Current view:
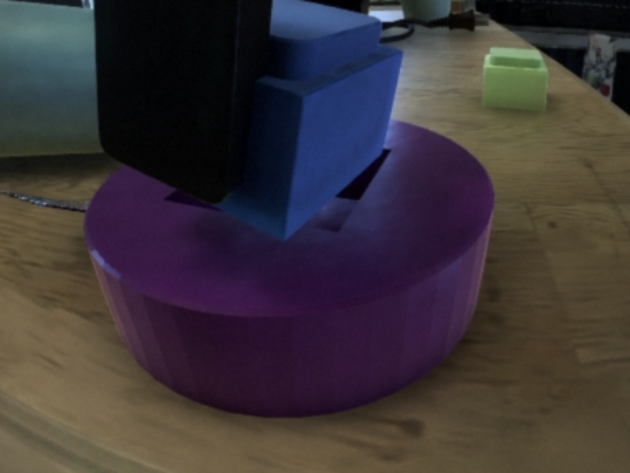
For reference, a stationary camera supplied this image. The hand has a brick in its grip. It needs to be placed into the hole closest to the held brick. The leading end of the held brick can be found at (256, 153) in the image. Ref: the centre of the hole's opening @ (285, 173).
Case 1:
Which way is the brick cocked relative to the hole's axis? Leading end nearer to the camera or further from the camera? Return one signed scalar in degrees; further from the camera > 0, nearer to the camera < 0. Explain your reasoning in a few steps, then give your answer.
If it were straight, the brick would be seen about 68° from end-on
It's seen about 61° from end-on
Its upper end leans 68 - 61 = 7° nearer to the camera, so its leading end points further from the camera
Final answer: 7

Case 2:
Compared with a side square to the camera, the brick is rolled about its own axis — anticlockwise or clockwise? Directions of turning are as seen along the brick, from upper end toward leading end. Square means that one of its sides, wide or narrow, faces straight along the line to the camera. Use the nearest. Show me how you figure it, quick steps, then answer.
Across its leading end, its midline runs from (186, 123) to (343, 190)
Square to the camera, that would run from (160, 145) to (352, 162)
So it's rolled about 34° clockwise
Final answer: Clockwise

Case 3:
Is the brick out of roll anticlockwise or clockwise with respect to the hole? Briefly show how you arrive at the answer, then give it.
Across its leading end, its midline runs from (186, 123) to (343, 190)
Matched to the hole, that would run from (178, 127) to (348, 184)
So it's rolled about 8° clockwise
Final answer: Clockwise

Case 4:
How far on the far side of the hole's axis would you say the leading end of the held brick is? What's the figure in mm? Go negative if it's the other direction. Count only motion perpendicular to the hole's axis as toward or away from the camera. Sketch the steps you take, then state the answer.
Leading end at (256, 153), hole at (285, 173)
Gap along the axis ≈ 11.1 mm
Pushed straight in, it lands at (263, 212)
Its miss has a component of 36.6 px nearer to the camera
Scale that way ≈ 2.36 px/mm
Offset = 36.6 / 2.36 = 15.5 mm
Final answer: -15.5

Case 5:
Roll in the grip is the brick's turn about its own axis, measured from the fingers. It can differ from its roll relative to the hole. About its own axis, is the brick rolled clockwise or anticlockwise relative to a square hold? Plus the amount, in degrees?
5 degrees clockwise

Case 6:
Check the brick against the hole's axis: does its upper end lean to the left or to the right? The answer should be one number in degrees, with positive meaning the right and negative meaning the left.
11

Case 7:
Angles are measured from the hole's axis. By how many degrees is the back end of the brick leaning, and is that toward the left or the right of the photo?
11°, toward the right.
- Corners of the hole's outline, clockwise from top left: (162, 199), (252, 136), (391, 149), (339, 232)
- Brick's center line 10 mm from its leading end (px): (261, 97)
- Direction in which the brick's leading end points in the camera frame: [-0.09, 0.88, 0.46]
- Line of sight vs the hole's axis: 65 degrees
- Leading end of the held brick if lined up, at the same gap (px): (280, 122)
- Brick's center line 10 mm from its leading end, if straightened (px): (249, 95)
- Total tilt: 13 degrees
